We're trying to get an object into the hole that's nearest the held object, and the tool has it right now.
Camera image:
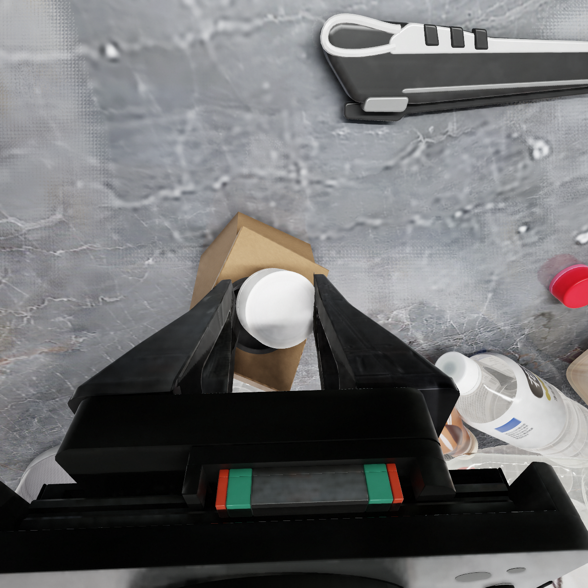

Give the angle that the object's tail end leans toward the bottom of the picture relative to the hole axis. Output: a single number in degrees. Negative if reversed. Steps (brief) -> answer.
Leading end at (271, 304)
10 mm back along its center line: (278, 307)
If it were straight, that would be at (279, 297)
The difference has a component of 9.3 px toward the bottom of the picture
At about 2.38 px/mm, that's 9.3 / 2.38 = 3.9 mm
Its tail end leans asin(3.9 / 10) = 23° that way, so its leading end points toward the top of the picture
=> 23

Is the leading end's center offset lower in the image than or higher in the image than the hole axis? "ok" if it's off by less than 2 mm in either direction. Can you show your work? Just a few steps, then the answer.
Leading end at (271, 304), hole at (258, 314)
Gap along the axis ≈ 19.4 mm
Pushed straight in, it lands at (258, 314)
Its miss has a component of 0.8 px toward the bottom of the picture
Scale that way ≈ 2.04 px/mm
Offset = 0.8 / 2.04 = 0.4 mm
=> ok

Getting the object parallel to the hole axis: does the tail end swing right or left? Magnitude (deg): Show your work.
Leading end at (271, 304)
10 mm back along its center line: (278, 307)
If it were straight, that would be at (279, 297)
The difference has a component of 0.2 px left
At about 2.34 px/mm, that's 0.2 / 2.34 = 0.1 mm
Its tail end leans asin(0.1 / 10) = 1° that way, so its leading end points right
=> Right, 1°

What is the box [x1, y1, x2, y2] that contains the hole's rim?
[223, 280, 291, 349]

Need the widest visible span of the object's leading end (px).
72 px

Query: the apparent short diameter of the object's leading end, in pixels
68 px

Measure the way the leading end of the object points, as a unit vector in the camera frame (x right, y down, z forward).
[-0.34, -0.11, 0.93]

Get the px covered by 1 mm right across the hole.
2.0
